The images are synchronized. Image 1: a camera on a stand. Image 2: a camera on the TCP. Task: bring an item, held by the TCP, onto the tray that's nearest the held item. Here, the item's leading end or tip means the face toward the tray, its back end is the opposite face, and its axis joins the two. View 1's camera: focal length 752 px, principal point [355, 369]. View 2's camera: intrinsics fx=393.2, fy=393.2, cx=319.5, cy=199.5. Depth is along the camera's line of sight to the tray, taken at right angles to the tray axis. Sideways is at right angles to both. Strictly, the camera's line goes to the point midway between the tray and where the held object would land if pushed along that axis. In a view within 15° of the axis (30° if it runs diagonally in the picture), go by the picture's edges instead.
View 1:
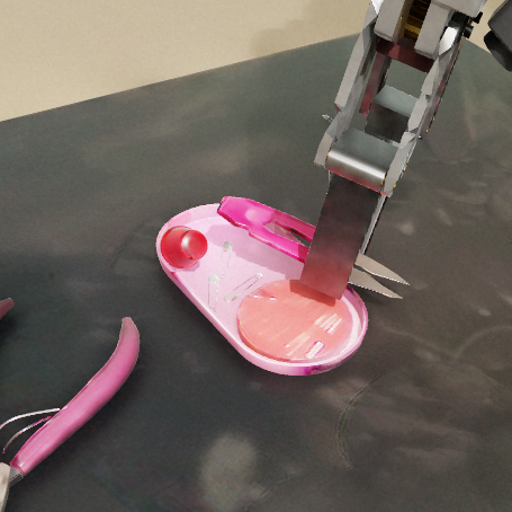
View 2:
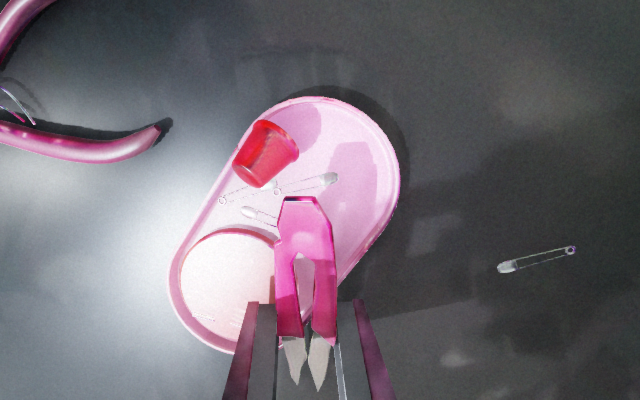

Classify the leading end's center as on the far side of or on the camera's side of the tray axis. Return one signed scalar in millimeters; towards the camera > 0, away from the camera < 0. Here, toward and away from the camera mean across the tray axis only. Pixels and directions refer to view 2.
-13
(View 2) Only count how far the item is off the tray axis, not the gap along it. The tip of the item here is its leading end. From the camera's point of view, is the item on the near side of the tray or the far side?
The far side.
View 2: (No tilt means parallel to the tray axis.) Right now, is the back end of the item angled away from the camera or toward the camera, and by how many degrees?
Away from the camera, 12 degrees
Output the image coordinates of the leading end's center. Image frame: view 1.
[313, 248]
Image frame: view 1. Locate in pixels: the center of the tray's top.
[259, 276]
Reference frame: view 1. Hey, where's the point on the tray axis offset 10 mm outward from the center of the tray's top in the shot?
[259, 260]
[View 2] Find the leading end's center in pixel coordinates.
[307, 304]
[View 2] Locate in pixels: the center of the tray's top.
[273, 241]
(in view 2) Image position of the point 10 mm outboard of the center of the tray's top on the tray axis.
[266, 251]
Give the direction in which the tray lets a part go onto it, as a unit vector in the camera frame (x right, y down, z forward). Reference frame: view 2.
[0.13, -0.27, 0.95]
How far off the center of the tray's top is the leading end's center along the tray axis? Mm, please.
12 mm
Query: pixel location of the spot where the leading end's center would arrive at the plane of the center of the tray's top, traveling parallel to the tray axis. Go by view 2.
[311, 289]
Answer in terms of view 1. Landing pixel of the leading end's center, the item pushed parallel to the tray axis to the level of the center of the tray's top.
[311, 268]
